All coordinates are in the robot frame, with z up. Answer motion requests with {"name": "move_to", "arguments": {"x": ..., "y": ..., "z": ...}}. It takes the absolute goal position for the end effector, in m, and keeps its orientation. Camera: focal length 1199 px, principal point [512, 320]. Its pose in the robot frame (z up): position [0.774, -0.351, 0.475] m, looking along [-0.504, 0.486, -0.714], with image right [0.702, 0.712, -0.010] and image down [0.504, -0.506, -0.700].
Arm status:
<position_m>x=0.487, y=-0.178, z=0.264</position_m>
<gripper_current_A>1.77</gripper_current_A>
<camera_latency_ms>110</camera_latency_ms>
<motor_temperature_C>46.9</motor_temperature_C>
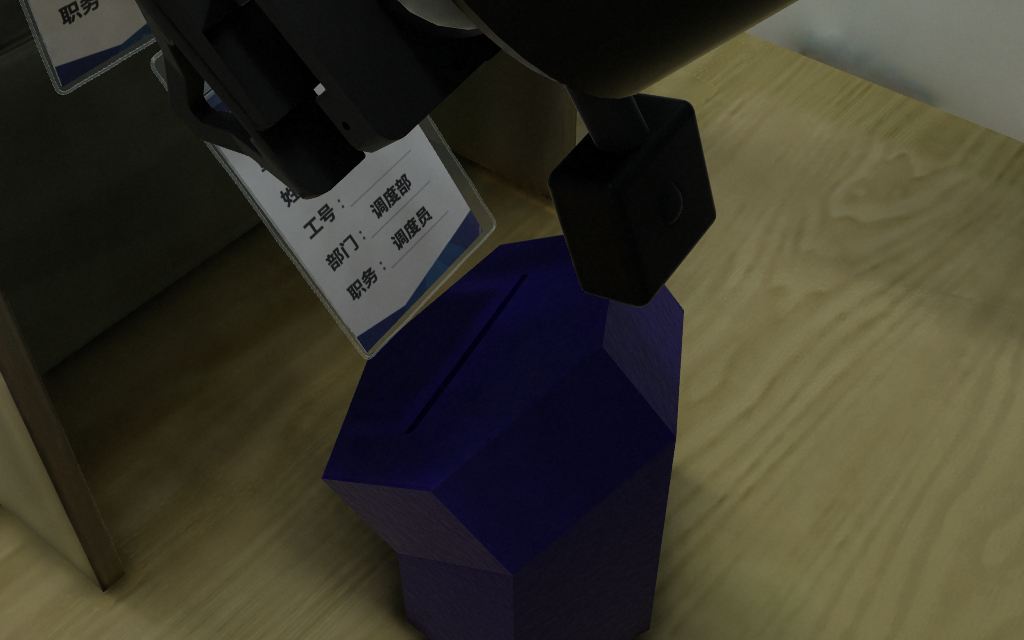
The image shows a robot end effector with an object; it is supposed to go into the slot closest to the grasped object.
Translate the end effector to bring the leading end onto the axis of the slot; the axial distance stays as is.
{"name": "move_to", "arguments": {"x": 0.486, "y": -0.182, "z": 0.262}}
